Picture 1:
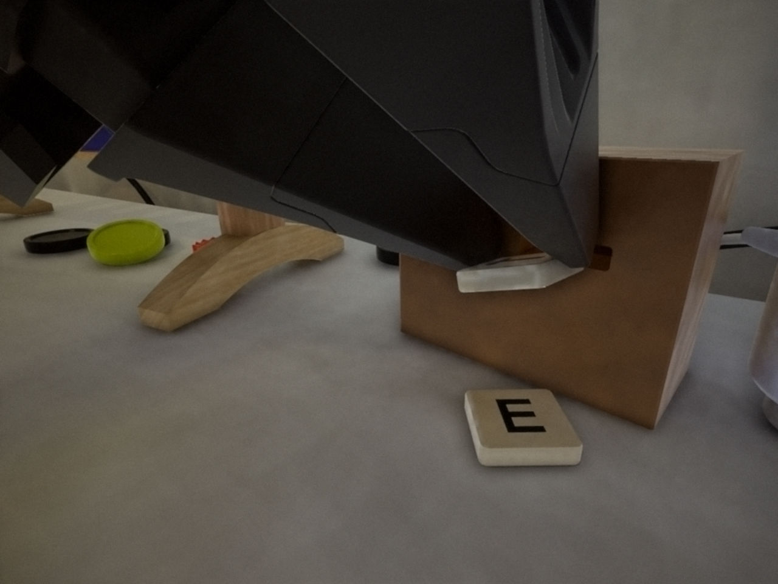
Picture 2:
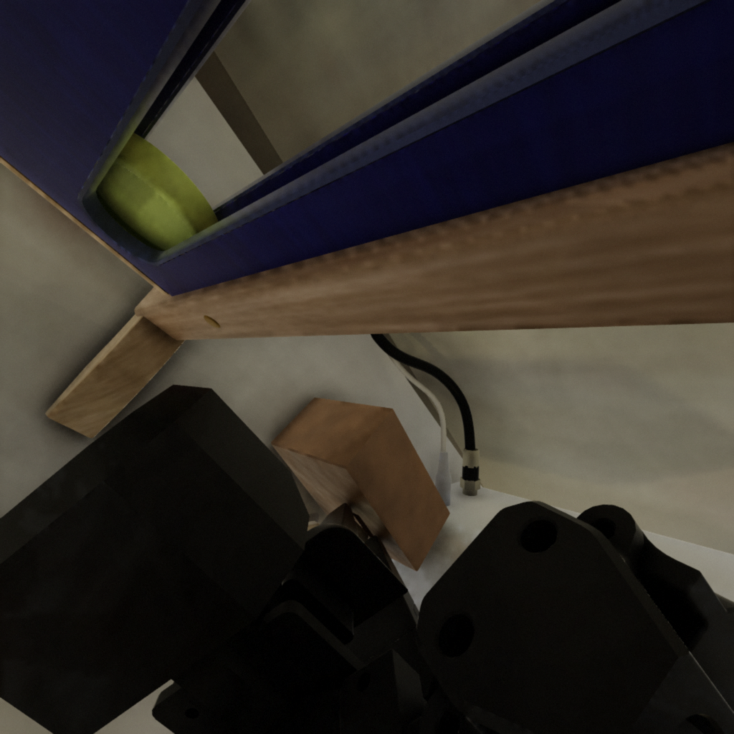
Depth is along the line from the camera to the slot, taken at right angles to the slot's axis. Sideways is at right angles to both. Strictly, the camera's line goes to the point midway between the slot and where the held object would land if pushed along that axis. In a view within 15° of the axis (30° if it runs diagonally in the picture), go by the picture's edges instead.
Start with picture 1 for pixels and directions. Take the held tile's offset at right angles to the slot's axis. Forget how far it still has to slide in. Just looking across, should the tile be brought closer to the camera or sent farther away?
closer
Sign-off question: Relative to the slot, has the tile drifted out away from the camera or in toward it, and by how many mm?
Out away from the camera, 5 mm
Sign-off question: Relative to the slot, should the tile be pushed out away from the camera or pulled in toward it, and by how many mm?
In toward the camera, 5 mm
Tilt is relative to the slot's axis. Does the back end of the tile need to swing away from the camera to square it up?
Yes
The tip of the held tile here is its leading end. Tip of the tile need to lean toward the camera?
Yes
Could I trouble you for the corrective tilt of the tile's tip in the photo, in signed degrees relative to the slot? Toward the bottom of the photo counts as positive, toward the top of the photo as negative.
-4°
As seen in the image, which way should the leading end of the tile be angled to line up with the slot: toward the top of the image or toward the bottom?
top
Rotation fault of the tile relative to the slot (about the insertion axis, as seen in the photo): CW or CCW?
CCW
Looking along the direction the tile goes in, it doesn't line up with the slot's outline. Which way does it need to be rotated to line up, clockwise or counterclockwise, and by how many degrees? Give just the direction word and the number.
clockwise 17
